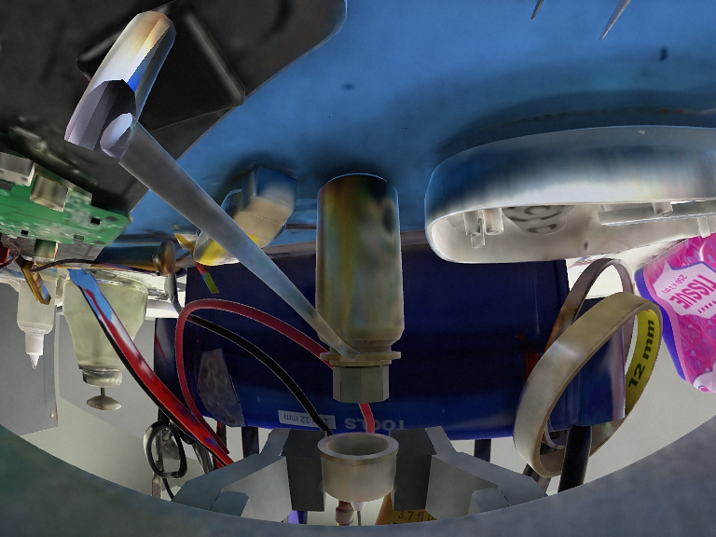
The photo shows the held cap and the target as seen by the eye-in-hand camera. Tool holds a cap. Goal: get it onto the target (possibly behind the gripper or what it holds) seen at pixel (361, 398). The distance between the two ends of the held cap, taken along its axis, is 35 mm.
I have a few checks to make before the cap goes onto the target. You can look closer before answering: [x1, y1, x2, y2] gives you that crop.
[220, 297, 460, 537]
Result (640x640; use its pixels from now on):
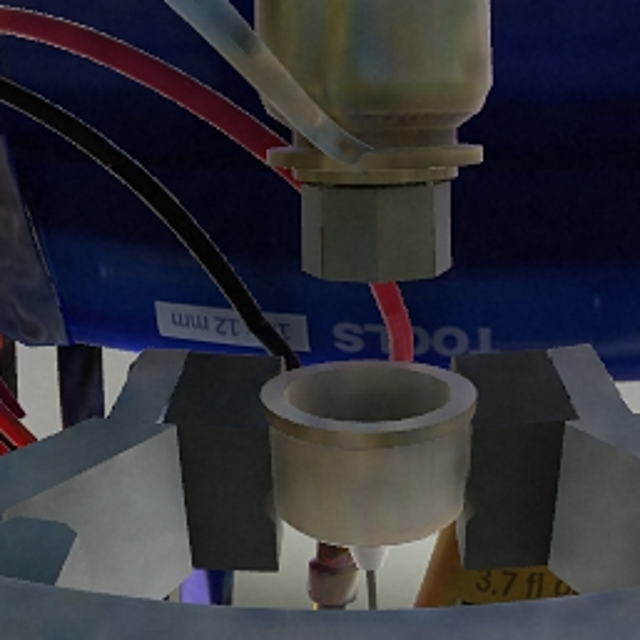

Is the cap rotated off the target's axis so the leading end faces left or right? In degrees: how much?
right, 1°

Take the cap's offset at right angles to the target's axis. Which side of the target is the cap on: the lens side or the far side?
the lens side

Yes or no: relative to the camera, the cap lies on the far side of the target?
No

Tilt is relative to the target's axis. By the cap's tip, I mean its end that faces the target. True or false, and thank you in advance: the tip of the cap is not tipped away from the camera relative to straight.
True

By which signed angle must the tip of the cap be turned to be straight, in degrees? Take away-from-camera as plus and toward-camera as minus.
+2°
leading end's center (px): [368, 392]
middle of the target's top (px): [377, 269]
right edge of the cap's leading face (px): [476, 389]
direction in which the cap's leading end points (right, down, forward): [0.00, -0.98, 0.19]
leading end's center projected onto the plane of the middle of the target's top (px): [366, 275]
